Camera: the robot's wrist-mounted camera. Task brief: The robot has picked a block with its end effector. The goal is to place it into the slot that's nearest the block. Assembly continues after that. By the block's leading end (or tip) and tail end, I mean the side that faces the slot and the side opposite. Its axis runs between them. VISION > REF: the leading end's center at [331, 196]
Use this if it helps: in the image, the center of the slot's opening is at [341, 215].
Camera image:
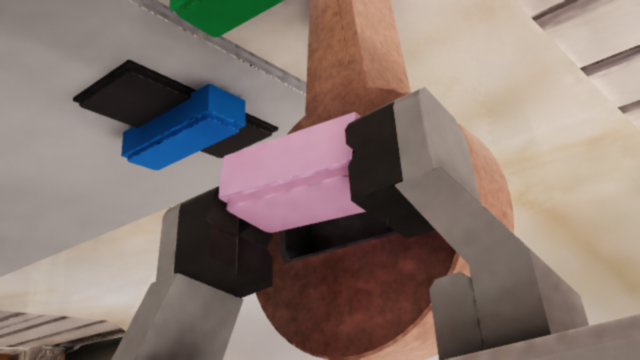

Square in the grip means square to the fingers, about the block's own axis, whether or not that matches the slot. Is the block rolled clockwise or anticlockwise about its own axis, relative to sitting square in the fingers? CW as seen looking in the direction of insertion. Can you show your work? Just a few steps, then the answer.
Across its leading end, its midline runs from [329, 223] to [333, 171]
Square in the fingers, that would run from [332, 222] to [329, 172]
So it's rolled about 9° clockwise
Answer: Clockwise
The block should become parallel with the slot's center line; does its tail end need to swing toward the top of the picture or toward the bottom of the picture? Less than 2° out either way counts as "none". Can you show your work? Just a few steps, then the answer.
Leading end at [331, 196]
10 mm back along its center line: [300, 176]
If it were straight, that would be at [297, 184]
The difference has a component of 9.1 px toward the top of the picture
At about 5.28 px/mm, that's 9.1 / 5.28 = 1.7 mm
Its tail end leans asin(1.7 / 10) = 10° that way, so its leading end points toward the bottom of the picture
Answer: Down
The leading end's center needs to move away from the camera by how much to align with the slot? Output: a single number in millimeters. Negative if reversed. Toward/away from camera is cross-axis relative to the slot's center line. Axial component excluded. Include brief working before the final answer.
Leading end at [331, 196], slot at [341, 215]
Gap along the axis ≈ 9.2 mm
Pushed straight in, it lands at [359, 207]
Its miss has a component of 14.1 px nearer to the camera
Scale that way ≈ 3.55 px/mm
Offset = 14.1 / 3.55 = 4.0 mm
Answer: 4.0
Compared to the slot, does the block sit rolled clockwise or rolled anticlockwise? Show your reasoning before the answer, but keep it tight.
Across its leading end, its midline runs from [329, 223] to [333, 171]
Matched to the slot, that would run from [330, 223] to [332, 171]
So it's rolled about 2° clockwise
Answer: Clockwise
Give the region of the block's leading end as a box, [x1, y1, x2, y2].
[270, 152, 401, 234]
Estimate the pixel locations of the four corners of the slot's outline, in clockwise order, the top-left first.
[284, 206], [402, 166], [409, 226], [285, 260]
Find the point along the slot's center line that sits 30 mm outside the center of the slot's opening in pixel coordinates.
[236, 180]
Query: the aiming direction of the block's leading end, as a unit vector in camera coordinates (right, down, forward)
[0.60, 0.42, 0.69]
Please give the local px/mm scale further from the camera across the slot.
3.5
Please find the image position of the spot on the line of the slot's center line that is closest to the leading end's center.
[312, 206]
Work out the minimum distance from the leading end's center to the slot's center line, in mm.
5.0
